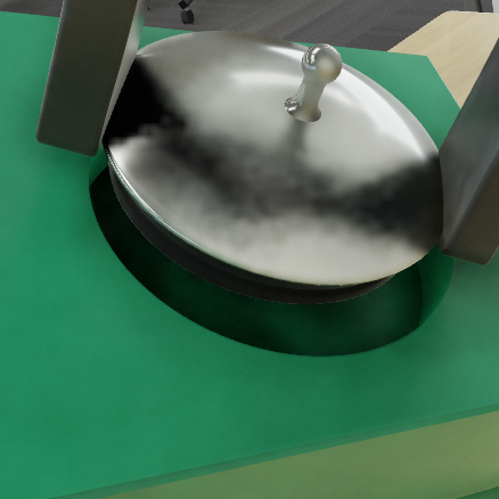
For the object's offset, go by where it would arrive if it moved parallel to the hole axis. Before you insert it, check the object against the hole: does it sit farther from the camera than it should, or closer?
Farther

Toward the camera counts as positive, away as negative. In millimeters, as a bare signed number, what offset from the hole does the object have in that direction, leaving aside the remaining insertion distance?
-2.0

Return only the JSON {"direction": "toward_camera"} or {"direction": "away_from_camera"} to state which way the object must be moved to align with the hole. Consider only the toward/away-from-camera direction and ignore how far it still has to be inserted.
{"direction": "toward_camera"}

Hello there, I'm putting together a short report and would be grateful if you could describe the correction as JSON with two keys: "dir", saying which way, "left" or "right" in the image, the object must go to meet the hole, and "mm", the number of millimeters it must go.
{"dir": "right", "mm": 2.9}

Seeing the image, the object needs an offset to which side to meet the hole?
The right

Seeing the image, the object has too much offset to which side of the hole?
The left
